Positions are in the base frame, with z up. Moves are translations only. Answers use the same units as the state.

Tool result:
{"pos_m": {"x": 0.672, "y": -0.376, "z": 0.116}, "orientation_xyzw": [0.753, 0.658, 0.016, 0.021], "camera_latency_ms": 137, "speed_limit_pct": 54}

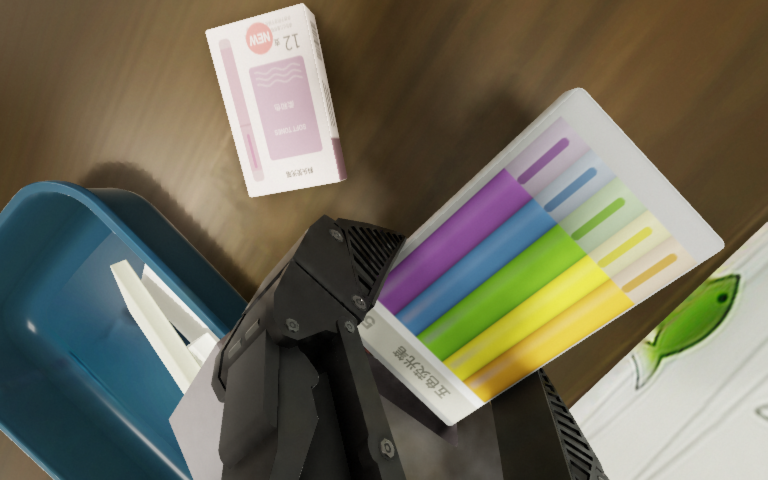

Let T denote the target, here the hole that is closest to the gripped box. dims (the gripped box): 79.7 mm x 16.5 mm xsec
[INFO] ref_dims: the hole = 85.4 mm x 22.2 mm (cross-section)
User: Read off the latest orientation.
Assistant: [0.753, 0.658, 0.016, 0.021]
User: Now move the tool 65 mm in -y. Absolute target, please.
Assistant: {"x": 0.672, "y": -0.441, "z": 0.116}
